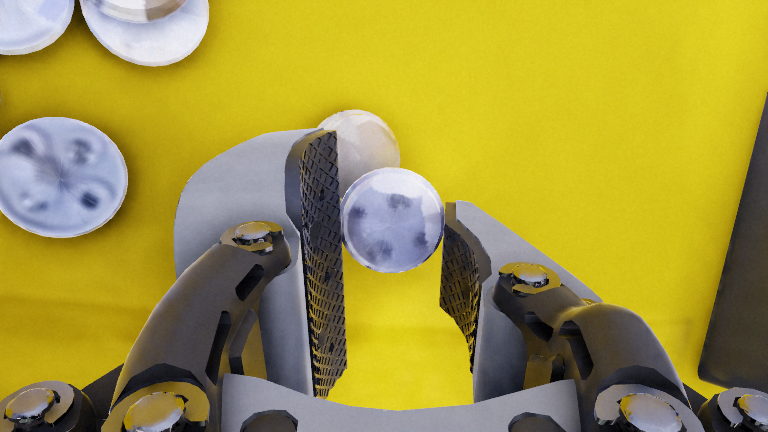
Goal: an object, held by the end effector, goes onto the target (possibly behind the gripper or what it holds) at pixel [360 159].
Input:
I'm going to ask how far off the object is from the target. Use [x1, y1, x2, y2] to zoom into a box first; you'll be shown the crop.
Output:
[240, 60, 520, 340]
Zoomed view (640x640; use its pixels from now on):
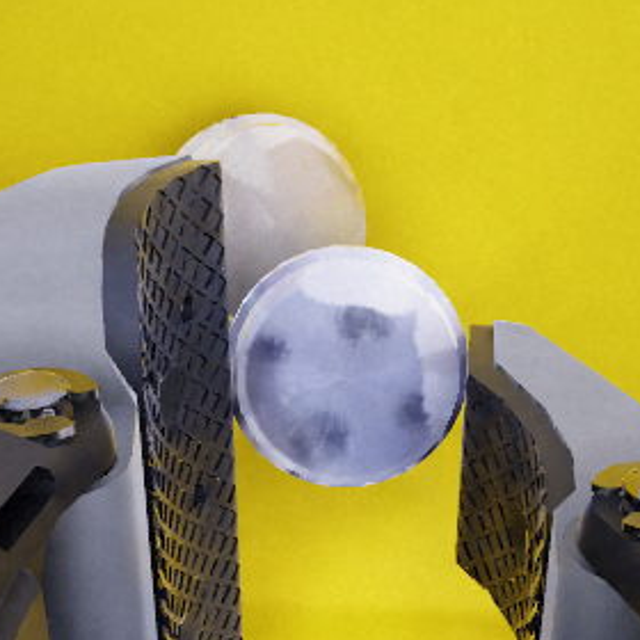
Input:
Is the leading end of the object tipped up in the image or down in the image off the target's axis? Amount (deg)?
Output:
up, 10°
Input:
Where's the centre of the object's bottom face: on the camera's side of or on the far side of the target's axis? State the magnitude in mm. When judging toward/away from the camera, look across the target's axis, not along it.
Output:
far side, 6.1 mm
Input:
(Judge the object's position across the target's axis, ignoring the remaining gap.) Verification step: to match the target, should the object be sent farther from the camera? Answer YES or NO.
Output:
NO
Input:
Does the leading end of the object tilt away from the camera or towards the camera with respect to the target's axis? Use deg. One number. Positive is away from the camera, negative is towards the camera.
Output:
20
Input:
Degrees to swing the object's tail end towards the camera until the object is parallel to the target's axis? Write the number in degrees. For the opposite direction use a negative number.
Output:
-20
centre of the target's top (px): [276, 226]
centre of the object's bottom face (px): [345, 363]
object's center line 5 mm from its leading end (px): [347, 375]
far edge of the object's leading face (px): [460, 395]
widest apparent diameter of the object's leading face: 240 px
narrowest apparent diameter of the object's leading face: 231 px
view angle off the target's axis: 21°
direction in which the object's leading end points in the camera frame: [-0.02, -0.23, 0.97]
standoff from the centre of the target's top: 13.1 mm
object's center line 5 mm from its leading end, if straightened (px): [365, 370]
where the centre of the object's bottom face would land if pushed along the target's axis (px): [300, 348]
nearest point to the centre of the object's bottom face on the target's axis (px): [320, 230]
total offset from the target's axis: 14.6 mm
